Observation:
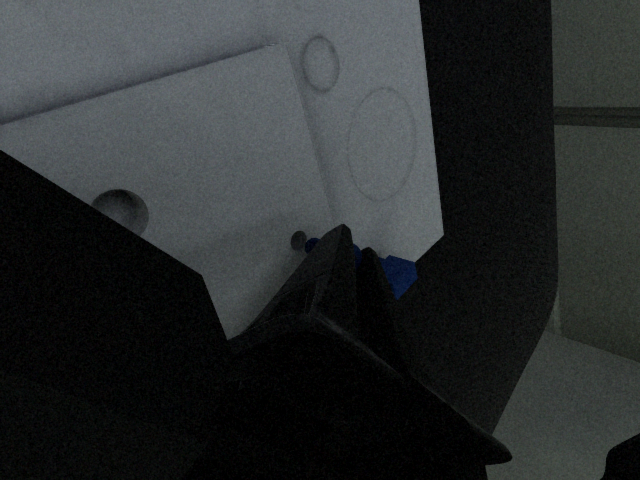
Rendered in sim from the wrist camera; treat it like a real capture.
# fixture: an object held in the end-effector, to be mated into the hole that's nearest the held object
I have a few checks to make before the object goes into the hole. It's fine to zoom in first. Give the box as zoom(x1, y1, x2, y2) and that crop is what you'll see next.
zoom(250, 200, 350, 300)
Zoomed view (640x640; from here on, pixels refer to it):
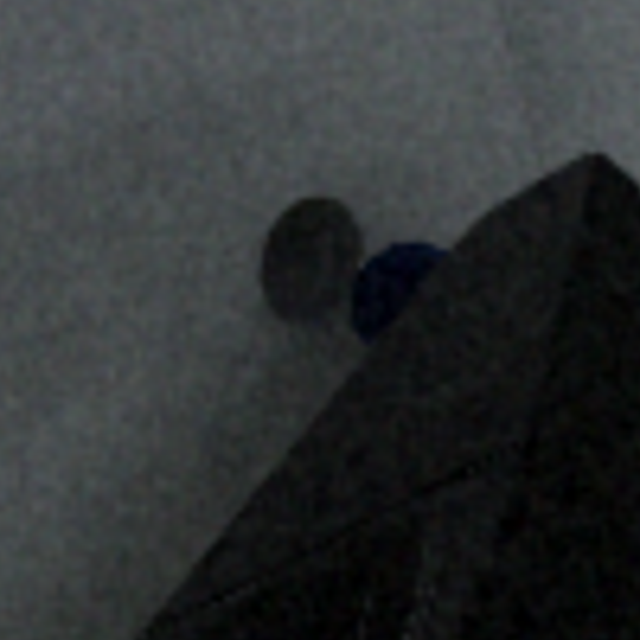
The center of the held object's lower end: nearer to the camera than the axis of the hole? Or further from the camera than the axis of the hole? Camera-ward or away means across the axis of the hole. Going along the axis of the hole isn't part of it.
further
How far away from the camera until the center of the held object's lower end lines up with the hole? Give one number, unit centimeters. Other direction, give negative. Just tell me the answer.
-0.5
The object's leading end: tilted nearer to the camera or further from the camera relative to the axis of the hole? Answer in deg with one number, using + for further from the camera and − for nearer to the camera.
12
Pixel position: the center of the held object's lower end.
(400, 297)
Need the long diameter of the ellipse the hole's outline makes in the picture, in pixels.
130 px
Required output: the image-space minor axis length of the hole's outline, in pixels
97 px
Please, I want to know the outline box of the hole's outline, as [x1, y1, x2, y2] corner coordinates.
[262, 197, 362, 324]
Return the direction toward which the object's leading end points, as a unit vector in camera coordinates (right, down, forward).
[-0.51, -0.16, 0.84]
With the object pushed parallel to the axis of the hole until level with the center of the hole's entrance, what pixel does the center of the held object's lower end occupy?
(357, 284)
